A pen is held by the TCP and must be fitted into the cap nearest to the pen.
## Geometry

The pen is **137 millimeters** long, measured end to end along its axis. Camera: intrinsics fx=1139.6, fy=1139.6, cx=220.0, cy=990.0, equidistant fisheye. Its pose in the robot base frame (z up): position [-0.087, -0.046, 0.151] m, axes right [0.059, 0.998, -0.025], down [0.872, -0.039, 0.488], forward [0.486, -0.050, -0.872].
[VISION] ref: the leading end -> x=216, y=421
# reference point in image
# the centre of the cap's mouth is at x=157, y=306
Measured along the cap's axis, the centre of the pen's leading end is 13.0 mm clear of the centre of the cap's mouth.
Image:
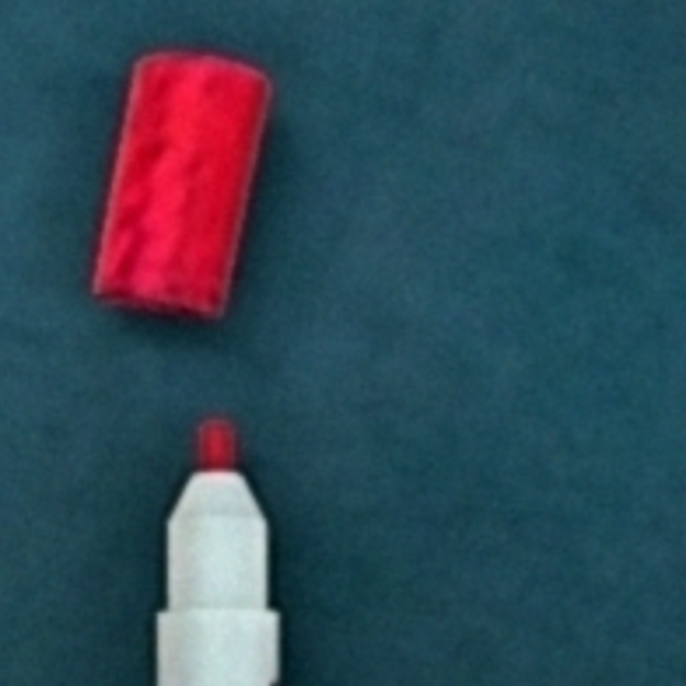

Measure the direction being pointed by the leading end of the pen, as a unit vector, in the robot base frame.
[-0.97, 0.04, -0.25]
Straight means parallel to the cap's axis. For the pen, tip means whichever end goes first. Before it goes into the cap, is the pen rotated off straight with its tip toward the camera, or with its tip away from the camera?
It's rotated with its tip away from the camera.
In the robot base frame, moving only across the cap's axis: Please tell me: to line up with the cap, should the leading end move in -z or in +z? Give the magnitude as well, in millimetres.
Can't tell exactly from this view: somewhere between 13.0 mm -z and 3.0 mm +z. A closer look or another angle would help.
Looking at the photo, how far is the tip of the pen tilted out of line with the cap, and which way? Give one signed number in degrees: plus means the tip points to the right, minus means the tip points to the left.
-10°
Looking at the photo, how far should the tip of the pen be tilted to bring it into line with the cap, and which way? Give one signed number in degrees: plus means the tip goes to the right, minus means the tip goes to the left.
10°
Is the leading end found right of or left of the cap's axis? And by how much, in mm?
9.5 mm right
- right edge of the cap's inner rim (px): x=214, y=315
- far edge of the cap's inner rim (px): x=158, y=310
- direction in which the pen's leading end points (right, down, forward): [-0.01, -0.97, -0.26]
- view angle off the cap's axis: 86°
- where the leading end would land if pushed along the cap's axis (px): x=236, y=319
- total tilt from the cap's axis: 18°
